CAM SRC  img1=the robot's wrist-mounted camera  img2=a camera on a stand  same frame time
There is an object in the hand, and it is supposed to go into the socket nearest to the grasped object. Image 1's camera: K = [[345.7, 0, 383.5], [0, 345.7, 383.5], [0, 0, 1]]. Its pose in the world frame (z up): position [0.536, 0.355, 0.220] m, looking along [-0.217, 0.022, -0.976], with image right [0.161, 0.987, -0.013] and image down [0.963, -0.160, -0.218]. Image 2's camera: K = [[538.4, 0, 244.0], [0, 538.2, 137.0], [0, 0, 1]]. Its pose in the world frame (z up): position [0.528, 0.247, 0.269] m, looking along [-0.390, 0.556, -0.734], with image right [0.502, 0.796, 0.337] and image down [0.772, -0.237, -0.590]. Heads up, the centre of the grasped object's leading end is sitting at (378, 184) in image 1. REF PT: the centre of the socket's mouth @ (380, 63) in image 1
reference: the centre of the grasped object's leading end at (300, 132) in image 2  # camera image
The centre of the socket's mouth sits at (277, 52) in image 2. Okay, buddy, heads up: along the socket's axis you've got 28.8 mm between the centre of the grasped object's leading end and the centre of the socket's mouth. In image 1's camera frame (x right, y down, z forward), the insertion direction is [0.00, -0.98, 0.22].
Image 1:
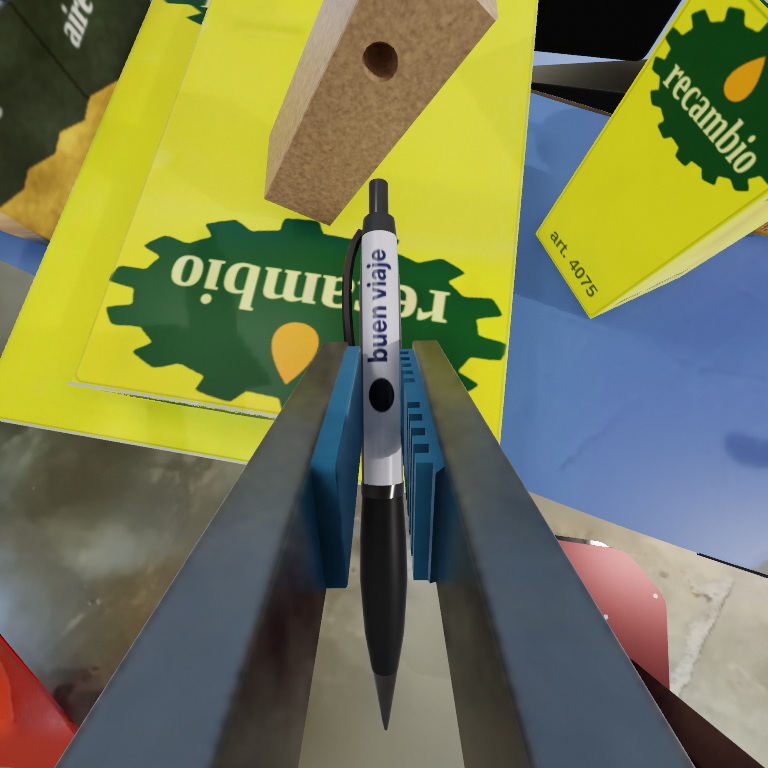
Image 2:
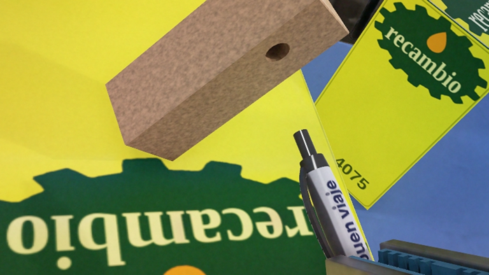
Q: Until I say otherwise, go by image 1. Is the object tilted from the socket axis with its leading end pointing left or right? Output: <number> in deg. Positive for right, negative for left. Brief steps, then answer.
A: Leading end at (378, 184)
50 mm back along its center line: (380, 372)
If it were straight, that would be at (378, 367)
The difference has a component of 3.0 px right
At about 4.11 px/mm, that's 3.0 / 4.11 = 0.7 mm
Its back end leans asin(0.7 / 50) = 1° that way, so its leading end points left
Answer: -1
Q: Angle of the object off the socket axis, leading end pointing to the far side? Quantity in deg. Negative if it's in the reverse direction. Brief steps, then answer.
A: If it were straight, the object would be seen about 47° from end-on
It's seen about 56° from end-on
Its back end leans 56 - 47 = 9° to the far side, so its leading end points to the near side
Answer: -9
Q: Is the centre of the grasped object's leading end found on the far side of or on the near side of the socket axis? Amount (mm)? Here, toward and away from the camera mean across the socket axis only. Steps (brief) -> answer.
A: Image 1: leading end at (378, 184), socket at (380, 63)
Image 2: leading end at (300, 132), socket at (277, 52)
Let g be the gap along the axis, d the offset away from image 1's camera, and s the offset to the right in image 1
s ≈ -0.4 mm
In image 1 it looks 23.6 mm out along the axis: 0.57 g + 0.82 d = 23.6
In image 2 it looks 27.2 mm out along the axis: 0.82 g + 0.41 d + 0.39 s = 27.2
Solving: g = 29.1 mm, d = 8.6 mm
Answer: far side, 8.6 mm
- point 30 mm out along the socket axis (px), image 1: (380, 160)
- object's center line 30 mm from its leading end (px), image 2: (334, 215)
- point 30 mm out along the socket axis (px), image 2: (314, 119)
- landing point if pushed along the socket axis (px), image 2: (266, 69)
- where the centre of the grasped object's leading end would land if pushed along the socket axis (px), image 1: (378, 98)
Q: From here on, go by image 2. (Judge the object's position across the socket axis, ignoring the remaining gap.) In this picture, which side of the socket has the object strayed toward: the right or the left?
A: It has strayed toward the left.
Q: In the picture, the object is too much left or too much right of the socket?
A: Too much left
